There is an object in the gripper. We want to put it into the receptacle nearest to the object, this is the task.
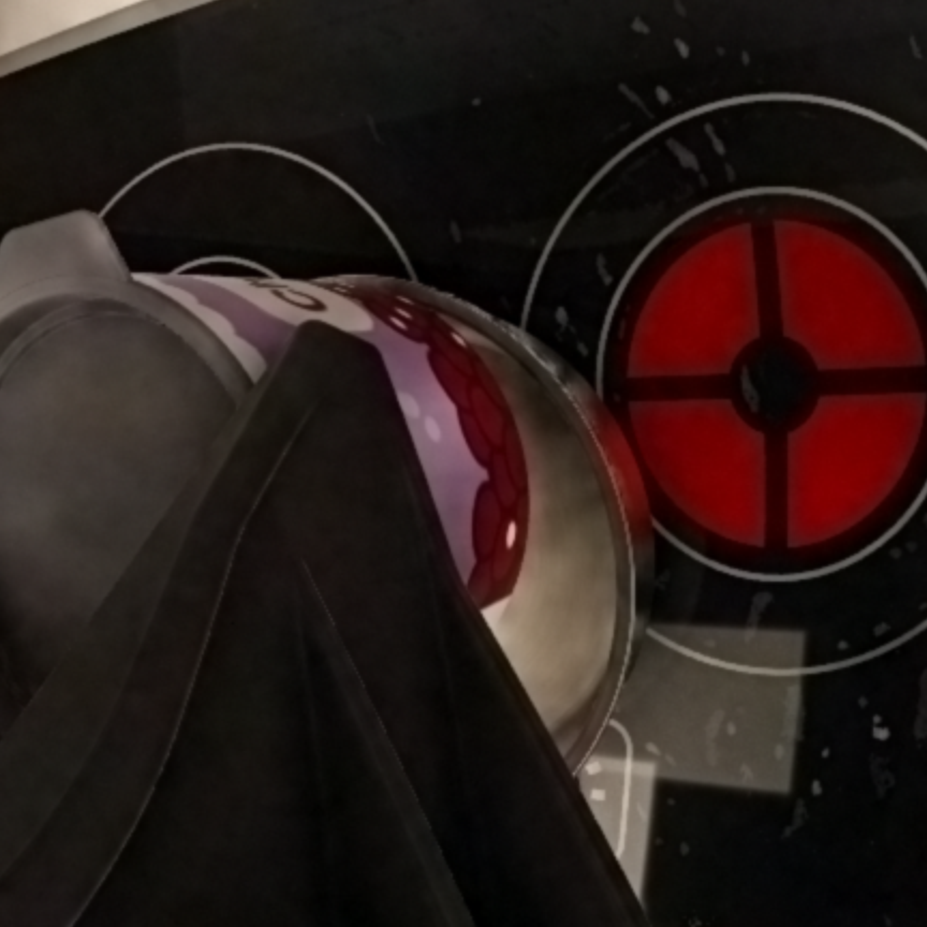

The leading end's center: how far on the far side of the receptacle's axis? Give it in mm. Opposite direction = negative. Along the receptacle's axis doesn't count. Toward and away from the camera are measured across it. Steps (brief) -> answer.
Leading end at (337, 494), receptacle at (345, 581)
Gap along the axis ≈ 9.9 mm
Pushed straight in, it lands at (370, 487)
Its miss has a component of 49.3 px to the near side
Scale that way ≈ 5.21 px/mm
Offset = 49.3 / 5.21 = 9.5 mm
=> -9.5

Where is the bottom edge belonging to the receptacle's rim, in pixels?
(410, 851)

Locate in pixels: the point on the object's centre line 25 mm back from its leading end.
(235, 517)

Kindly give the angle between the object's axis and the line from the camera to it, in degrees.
34°
